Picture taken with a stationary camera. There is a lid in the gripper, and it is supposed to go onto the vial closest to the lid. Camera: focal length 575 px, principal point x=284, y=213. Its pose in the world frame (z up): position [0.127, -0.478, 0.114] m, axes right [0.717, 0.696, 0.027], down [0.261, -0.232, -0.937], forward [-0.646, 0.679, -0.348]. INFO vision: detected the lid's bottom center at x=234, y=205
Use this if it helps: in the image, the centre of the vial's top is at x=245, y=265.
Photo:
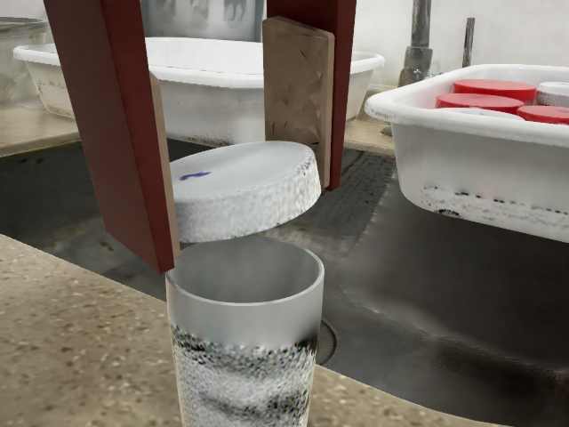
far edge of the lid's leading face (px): x=234, y=179
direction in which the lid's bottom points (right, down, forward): [0.17, 0.92, 0.35]
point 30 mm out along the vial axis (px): x=246, y=146
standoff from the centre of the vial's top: 14.6 mm
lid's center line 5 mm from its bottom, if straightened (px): x=234, y=185
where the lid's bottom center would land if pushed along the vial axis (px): x=234, y=260
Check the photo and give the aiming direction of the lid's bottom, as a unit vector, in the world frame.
[0.14, 0.15, -0.98]
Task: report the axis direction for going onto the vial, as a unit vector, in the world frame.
[0.00, 0.00, -1.00]
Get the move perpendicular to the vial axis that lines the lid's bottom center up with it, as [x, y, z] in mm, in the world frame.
[4.2, 0.0, 0.0]
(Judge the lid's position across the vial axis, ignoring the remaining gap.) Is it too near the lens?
No
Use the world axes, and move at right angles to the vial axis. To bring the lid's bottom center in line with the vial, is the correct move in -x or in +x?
+x
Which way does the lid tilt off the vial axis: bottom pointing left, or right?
right
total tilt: 12°
